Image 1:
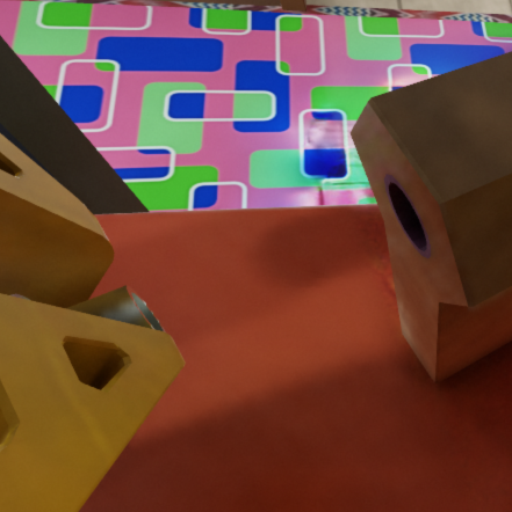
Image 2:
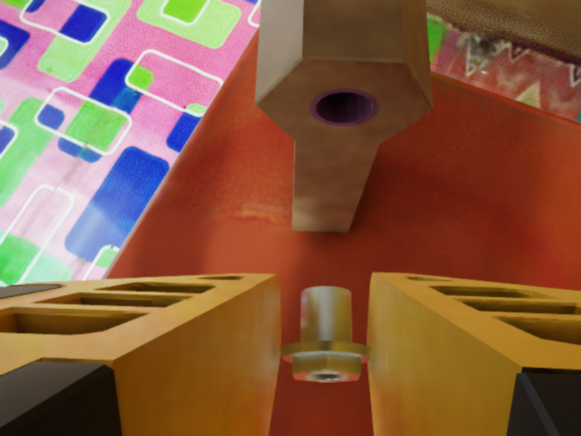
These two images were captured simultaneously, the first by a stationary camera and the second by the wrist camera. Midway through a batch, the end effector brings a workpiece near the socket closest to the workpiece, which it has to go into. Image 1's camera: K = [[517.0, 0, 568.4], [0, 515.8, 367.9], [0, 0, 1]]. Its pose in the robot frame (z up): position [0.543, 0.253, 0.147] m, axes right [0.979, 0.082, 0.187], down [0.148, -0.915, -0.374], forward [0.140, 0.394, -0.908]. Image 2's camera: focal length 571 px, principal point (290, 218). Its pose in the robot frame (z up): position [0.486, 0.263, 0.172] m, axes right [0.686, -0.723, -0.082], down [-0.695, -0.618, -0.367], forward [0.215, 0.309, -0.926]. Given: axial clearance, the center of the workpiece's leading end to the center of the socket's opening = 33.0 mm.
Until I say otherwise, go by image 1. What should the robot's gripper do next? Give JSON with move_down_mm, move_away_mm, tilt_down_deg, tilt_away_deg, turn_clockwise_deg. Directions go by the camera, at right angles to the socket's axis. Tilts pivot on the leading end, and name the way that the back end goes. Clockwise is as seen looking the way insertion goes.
{"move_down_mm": 1.4, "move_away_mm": -3.0, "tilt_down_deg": 1, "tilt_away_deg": 2, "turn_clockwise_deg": 0}
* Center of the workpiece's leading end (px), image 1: (149, 315)
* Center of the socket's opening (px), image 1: (407, 217)
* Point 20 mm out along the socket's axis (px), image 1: (264, 279)
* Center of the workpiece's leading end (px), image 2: (325, 293)
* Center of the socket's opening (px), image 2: (344, 108)
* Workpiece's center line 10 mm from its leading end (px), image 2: (326, 357)
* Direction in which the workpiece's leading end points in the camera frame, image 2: [0.02, -0.92, 0.40]
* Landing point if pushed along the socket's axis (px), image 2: (327, 113)
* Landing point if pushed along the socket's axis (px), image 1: (397, 210)
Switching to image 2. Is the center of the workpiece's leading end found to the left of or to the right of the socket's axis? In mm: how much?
Left, 2.9 mm
